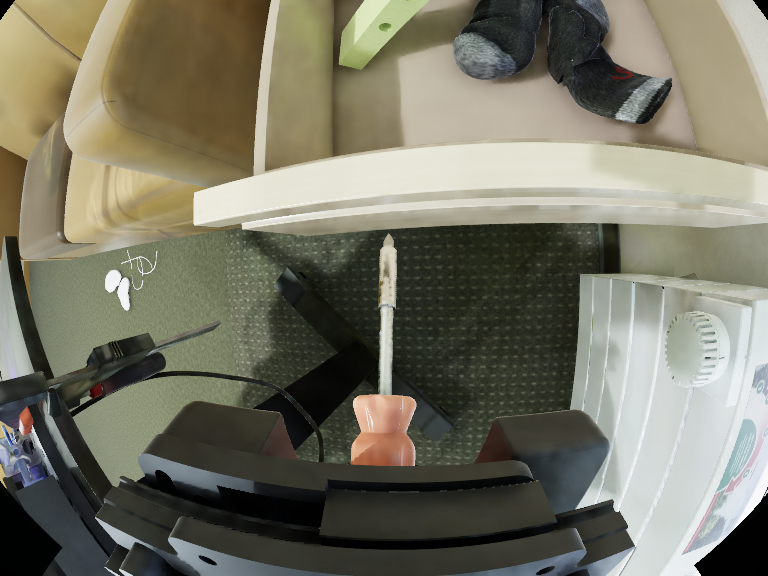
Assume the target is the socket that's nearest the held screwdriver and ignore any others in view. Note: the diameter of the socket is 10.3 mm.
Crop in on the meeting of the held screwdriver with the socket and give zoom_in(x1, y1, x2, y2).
zoom_in(150, 0, 540, 390)
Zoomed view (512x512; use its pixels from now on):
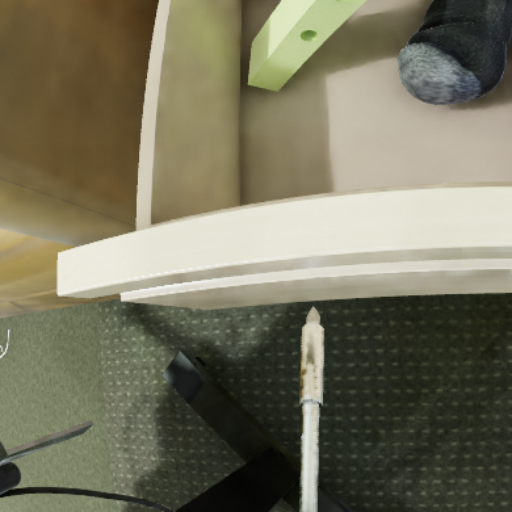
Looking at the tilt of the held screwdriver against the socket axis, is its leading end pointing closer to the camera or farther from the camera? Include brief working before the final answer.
If it were straight, the held screwdriver would be seen about 86° from end-on
It's seen about 56° from end-on
Its rear end leans 86 - 56 = 30° closer to the camera, so its leading end points farther from the camera
So: farther
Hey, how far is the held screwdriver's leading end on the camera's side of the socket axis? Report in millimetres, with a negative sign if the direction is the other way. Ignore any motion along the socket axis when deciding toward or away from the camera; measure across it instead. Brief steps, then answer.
Leading end at (313, 307), socket at (309, 35)
Gap along the axis ≈ 149.9 mm
Pushed straight in, it lands at (319, 35)
Its miss has a component of 0.5 px closer to the camera
Scale that way ≈ 1.11 px/mm
Offset = 0.5 / 1.11 = 0.5 mm
So: 0.5
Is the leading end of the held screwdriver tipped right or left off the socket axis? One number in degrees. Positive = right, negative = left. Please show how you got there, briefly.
Leading end at (313, 307)
50 mm back along its center line: (310, 414)
If it were straight, that would be at (310, 418)
The difference has a component of 0.7 px left
At about 2.36 px/mm, that's 0.7 / 2.36 = 0.3 mm
Its rear end leans asin(0.3 / 50) = 0° that way
So: 0
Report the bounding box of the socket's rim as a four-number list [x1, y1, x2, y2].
[299, 30, 319, 41]
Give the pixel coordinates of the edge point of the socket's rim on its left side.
(299, 35)
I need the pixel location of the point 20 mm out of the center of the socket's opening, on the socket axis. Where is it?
(308, 62)
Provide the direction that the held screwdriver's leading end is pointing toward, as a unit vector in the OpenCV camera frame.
[0.03, -0.91, 0.41]
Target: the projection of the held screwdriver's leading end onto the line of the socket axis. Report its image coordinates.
(302, 307)
